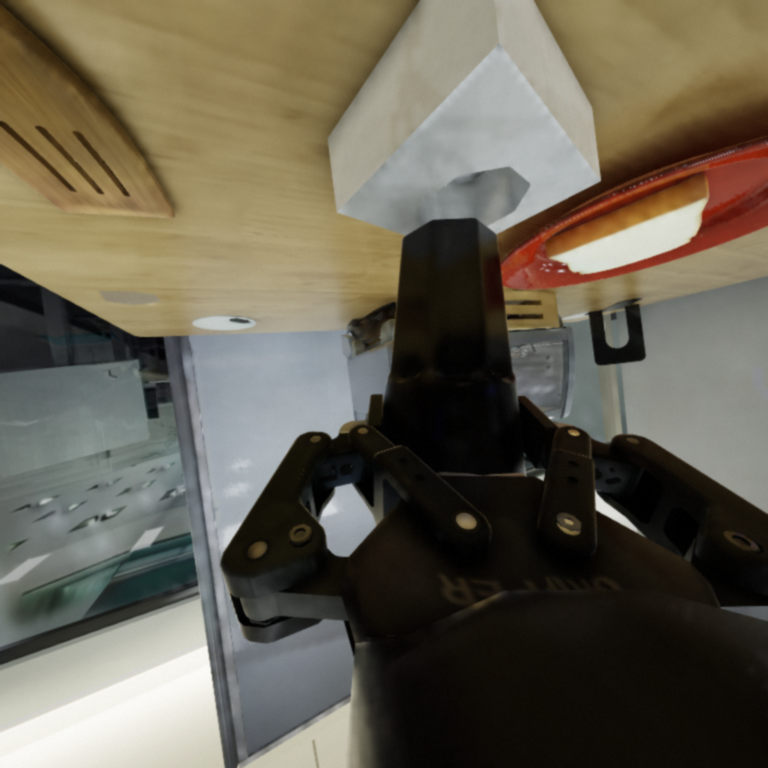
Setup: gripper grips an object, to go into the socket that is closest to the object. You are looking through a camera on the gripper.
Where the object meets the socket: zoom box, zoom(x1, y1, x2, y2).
zoom(200, 100, 650, 550)
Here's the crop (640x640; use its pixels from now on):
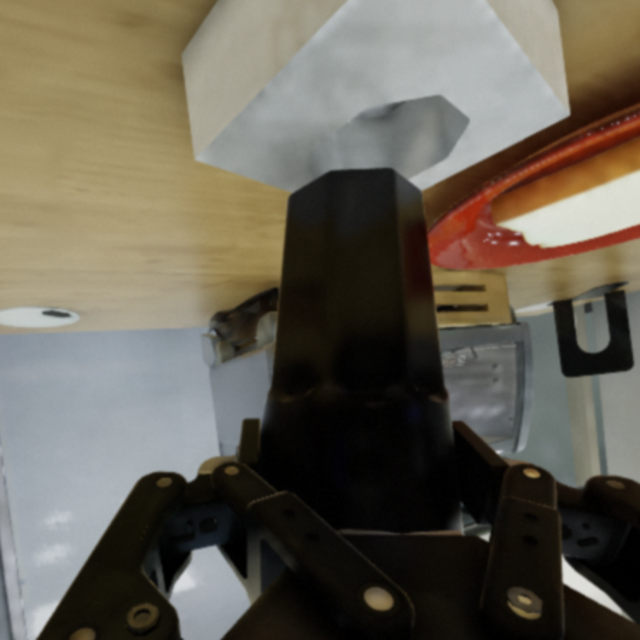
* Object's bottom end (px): [350, 206]
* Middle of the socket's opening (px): [384, 153]
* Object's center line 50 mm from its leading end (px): [351, 330]
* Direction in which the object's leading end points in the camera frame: [0.01, -1.00, 0.06]
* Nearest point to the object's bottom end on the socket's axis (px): [389, 197]
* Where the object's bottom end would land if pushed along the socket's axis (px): [345, 163]
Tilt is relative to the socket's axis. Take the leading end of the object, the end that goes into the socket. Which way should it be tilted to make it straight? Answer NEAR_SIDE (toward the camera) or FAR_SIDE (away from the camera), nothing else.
NEAR_SIDE
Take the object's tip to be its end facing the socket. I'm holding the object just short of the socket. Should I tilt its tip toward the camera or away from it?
Toward the camera.
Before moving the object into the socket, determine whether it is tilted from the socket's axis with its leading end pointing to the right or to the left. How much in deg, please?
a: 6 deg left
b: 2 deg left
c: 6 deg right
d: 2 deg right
c
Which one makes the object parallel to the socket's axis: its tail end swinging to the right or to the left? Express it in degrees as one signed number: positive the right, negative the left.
6
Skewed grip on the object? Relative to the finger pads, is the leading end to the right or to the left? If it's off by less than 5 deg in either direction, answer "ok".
ok
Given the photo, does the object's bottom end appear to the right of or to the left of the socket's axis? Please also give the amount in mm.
Left, 15 mm
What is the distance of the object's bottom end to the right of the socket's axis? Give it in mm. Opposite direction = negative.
-15
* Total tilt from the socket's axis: 8 deg
